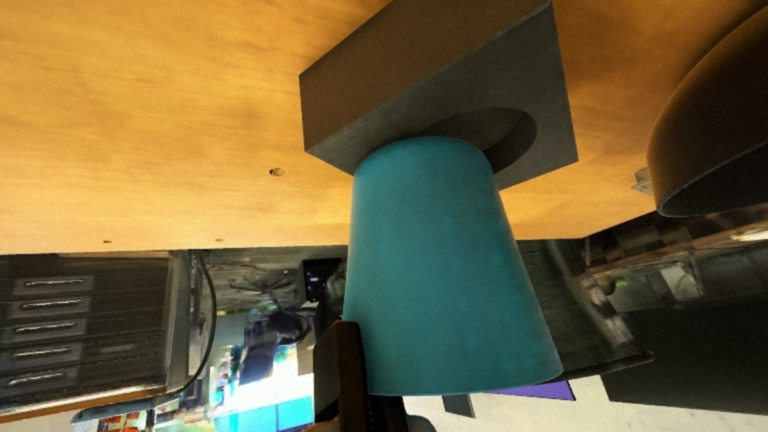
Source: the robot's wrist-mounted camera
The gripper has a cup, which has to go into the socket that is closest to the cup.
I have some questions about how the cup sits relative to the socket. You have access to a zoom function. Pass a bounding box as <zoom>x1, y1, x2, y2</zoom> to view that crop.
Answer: <zoom>210, 42, 600, 432</zoom>
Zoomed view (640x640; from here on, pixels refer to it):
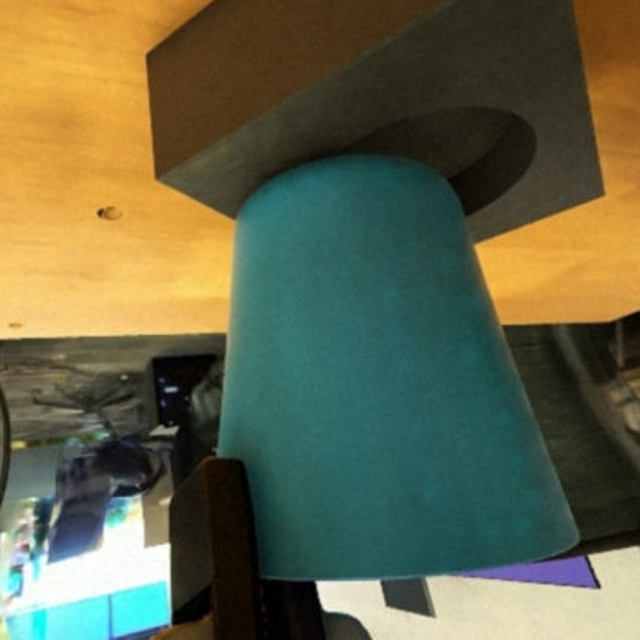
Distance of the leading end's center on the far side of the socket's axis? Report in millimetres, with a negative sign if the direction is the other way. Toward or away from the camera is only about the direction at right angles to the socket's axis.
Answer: -6.5
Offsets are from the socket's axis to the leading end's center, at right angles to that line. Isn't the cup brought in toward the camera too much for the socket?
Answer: Yes
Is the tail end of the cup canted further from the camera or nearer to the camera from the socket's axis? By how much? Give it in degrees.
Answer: 1° further
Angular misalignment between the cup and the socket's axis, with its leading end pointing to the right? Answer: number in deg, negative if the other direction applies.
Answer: +5
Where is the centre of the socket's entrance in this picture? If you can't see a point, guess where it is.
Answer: (415,187)
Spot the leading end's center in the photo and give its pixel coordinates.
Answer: (341,206)
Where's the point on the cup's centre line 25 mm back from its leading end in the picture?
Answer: (352,292)
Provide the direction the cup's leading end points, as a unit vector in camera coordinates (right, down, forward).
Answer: [-0.08, -0.94, 0.33]
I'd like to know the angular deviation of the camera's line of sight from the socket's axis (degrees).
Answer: 61
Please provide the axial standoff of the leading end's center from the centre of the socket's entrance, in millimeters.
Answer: 2.8
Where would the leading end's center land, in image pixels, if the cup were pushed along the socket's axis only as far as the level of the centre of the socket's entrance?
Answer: (339,197)
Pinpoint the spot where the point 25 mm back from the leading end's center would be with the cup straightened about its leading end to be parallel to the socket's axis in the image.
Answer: (361,289)
